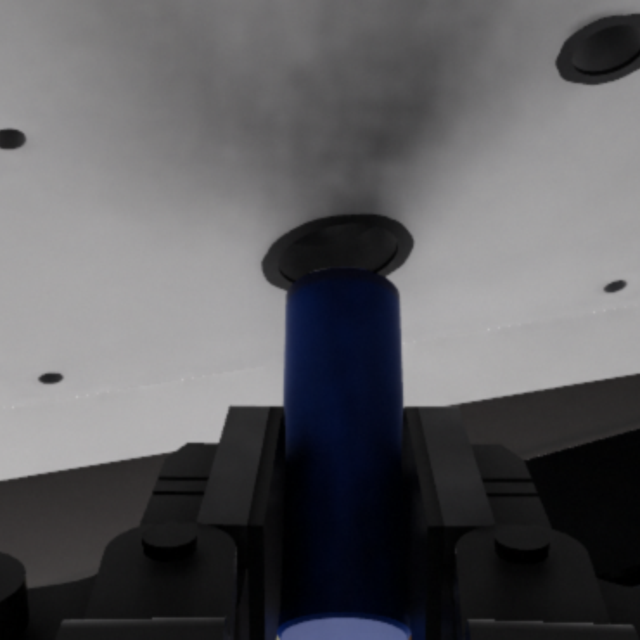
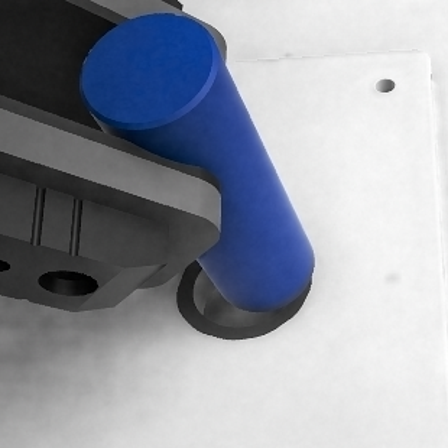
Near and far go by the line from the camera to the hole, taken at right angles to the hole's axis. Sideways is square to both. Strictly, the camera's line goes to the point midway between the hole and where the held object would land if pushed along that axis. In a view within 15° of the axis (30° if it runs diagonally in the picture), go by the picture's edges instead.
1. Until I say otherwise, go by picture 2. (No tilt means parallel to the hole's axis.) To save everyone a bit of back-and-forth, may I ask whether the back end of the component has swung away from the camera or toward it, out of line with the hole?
Toward

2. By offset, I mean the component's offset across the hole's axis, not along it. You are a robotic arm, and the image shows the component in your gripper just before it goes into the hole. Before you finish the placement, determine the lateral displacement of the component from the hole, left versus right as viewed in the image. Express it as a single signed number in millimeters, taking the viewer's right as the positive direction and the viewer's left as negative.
+4 mm

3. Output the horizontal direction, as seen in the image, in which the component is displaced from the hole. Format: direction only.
right

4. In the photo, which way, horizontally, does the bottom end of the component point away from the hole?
Right

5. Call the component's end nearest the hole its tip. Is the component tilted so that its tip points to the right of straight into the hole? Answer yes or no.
yes

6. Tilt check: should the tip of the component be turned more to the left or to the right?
left
